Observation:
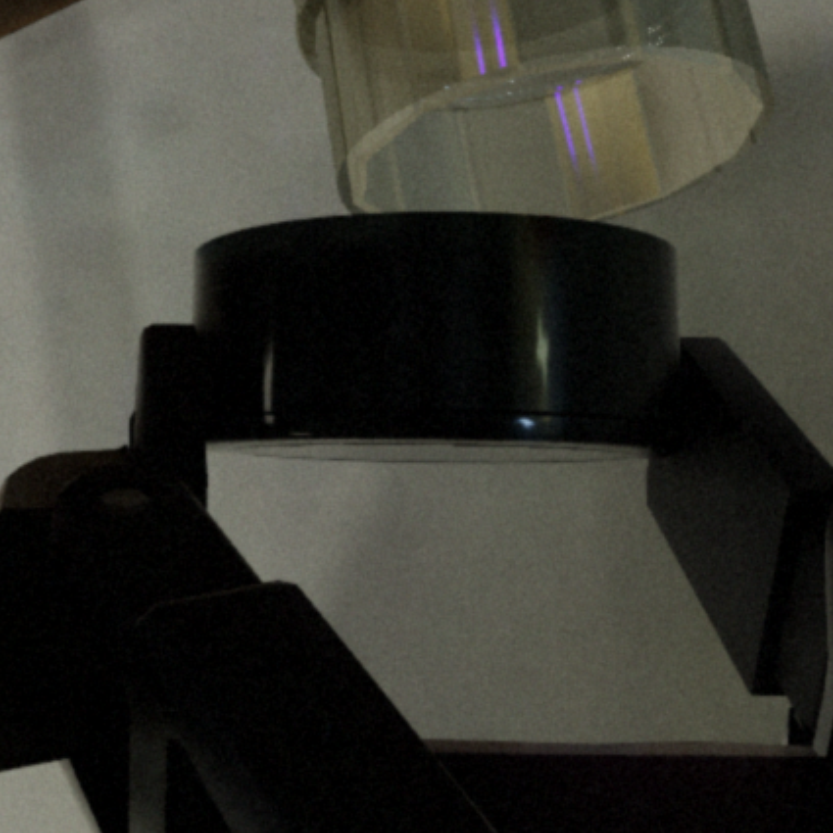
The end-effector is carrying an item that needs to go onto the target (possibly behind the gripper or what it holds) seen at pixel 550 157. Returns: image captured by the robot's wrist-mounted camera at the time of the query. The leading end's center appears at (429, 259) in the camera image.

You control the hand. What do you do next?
Tilt the item's rear end 10° right and 10° toward the camera, pivoting on its leading end. Move the item 15.8 mm right and 4.2 mm away from the camera. Then push it straight on.
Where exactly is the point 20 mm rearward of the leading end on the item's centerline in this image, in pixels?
(430, 434)
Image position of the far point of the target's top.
(557, 230)
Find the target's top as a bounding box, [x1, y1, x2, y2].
[351, 52, 764, 238]
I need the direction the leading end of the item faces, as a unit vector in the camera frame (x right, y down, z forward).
[0.02, -0.99, 0.16]
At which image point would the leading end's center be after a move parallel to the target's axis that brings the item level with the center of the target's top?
(414, 170)
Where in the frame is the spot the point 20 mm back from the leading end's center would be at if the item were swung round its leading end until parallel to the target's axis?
(458, 427)
